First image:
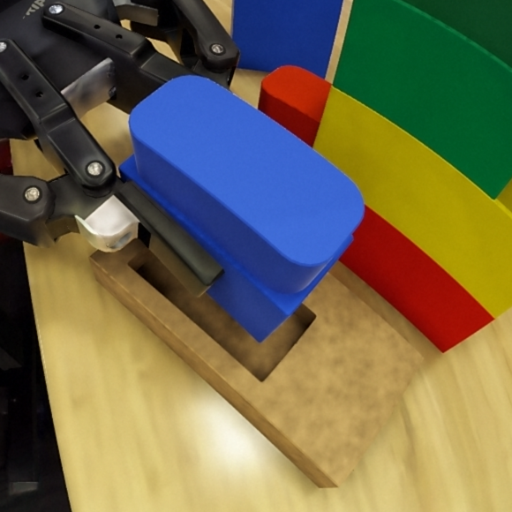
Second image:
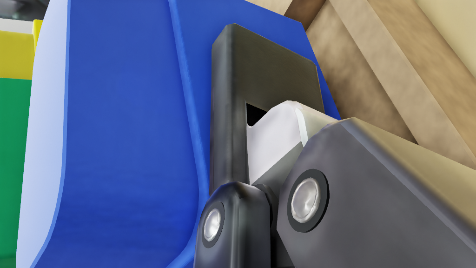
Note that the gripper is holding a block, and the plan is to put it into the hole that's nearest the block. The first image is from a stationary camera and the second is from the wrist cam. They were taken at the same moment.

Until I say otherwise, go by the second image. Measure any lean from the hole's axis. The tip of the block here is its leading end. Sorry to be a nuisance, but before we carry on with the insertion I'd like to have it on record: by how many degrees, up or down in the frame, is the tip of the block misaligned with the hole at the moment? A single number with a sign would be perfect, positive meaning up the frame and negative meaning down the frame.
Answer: -9.0°
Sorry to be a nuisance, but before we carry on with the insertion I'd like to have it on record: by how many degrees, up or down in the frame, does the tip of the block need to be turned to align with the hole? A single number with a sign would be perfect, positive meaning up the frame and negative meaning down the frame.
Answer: +9.0°
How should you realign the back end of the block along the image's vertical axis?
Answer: Tilt it down
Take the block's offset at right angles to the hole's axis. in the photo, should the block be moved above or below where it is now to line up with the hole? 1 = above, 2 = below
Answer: 1
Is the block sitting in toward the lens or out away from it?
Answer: out
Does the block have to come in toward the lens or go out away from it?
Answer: in
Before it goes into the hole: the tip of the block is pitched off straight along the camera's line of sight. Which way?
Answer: Away from the lens
